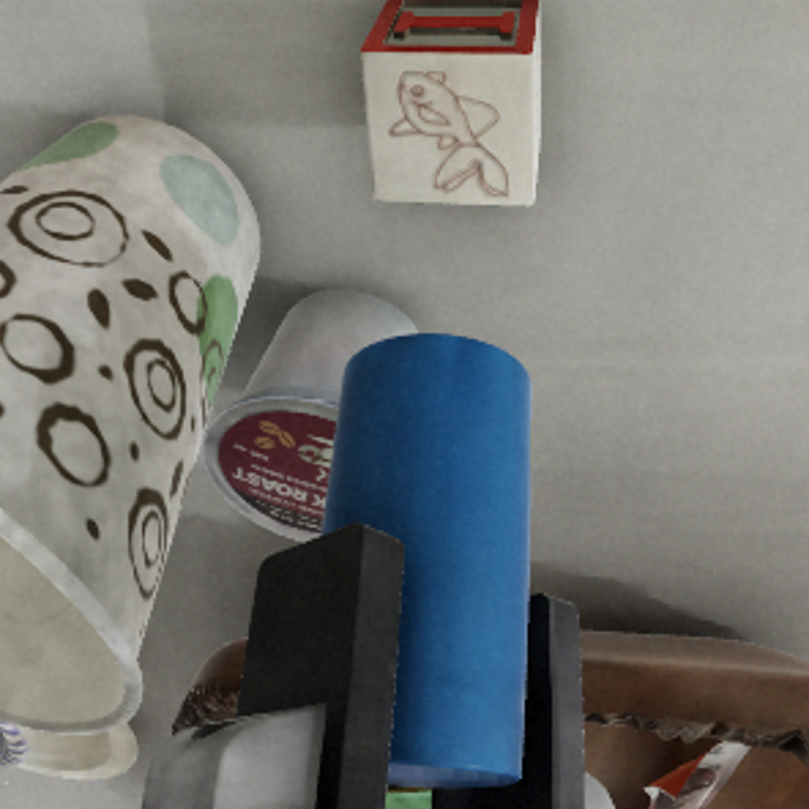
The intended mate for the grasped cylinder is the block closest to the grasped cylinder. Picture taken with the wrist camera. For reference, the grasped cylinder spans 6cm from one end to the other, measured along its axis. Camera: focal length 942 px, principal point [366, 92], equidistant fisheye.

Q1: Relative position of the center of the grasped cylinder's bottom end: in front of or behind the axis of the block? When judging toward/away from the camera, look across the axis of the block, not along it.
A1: behind
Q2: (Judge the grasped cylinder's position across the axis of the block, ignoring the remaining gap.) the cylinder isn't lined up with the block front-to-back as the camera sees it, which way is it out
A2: back, away from the camera
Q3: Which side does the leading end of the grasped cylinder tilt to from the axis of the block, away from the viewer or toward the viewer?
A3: toward
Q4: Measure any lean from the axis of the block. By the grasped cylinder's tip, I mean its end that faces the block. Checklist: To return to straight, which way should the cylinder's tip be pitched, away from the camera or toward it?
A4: The tip should be pitched 15° away from the camera.
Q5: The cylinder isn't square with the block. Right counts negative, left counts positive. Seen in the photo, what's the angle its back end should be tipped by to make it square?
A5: 7°
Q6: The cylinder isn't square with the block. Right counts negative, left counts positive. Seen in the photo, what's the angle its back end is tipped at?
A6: -7°
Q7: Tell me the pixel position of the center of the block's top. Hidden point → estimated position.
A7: [449, 131]
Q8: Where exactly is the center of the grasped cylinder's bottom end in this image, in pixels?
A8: [437, 382]
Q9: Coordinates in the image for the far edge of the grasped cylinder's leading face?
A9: [421, 424]
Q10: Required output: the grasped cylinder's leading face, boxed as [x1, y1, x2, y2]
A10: [343, 331, 531, 426]
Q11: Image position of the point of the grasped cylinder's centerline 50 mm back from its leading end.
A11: [409, 703]
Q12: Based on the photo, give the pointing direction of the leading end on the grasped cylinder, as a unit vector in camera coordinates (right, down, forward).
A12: [0.11, -0.67, 0.73]
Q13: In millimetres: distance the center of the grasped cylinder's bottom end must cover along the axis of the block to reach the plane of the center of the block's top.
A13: 38.8 mm
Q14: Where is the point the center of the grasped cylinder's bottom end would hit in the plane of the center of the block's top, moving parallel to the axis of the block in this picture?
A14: [466, 240]
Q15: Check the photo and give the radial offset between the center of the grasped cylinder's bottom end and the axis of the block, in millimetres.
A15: 23.2 mm
